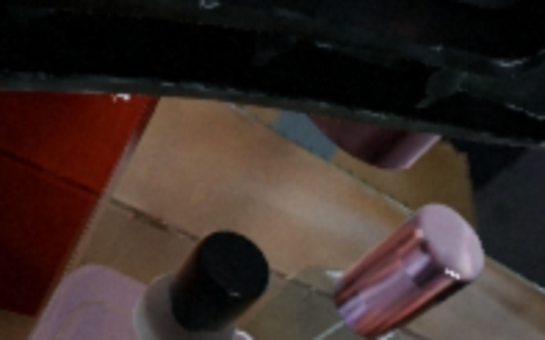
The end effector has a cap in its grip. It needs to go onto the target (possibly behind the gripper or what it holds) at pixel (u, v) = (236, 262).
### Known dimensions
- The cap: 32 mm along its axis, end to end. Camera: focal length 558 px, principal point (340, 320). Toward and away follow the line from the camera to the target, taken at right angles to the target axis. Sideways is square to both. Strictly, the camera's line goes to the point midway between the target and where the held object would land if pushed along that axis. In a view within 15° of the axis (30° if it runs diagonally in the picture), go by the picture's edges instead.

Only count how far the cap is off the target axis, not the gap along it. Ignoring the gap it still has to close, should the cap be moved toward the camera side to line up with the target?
Yes
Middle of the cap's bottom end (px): (354, 102)
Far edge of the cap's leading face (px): (379, 74)
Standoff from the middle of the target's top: 26 mm
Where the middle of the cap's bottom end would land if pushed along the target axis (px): (246, 230)
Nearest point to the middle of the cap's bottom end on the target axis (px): (349, 135)
